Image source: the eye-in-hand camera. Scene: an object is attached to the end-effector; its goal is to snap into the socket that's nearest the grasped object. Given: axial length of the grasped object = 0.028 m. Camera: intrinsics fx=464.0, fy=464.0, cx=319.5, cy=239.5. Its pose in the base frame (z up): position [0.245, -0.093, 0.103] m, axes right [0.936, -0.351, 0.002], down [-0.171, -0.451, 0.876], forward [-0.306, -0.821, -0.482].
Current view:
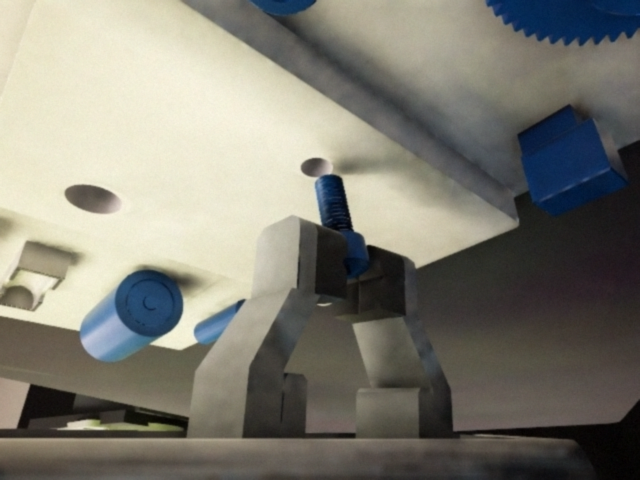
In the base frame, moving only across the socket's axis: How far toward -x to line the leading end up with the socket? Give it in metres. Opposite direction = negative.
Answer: +0.003

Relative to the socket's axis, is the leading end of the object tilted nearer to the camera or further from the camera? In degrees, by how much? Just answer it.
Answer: further, 1 degree

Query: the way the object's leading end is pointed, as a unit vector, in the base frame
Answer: [-0.15, 0.03, -0.99]

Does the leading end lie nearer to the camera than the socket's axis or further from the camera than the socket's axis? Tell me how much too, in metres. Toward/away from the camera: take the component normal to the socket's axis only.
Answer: 0.000 m

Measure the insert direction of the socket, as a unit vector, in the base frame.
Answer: [0.00, 0.00, -1.00]

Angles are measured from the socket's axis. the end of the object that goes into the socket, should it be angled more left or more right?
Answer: right

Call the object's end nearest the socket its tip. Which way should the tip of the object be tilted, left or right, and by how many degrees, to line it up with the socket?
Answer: Right, 8 degrees
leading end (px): (328, 182)
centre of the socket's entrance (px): (316, 168)
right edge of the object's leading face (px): (342, 180)
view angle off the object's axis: 53 degrees
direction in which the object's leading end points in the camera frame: [-0.15, -0.85, 0.50]
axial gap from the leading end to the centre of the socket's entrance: 0.005 m
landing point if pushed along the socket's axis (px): (328, 167)
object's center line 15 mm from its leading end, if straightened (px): (329, 228)
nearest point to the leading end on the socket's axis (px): (316, 183)
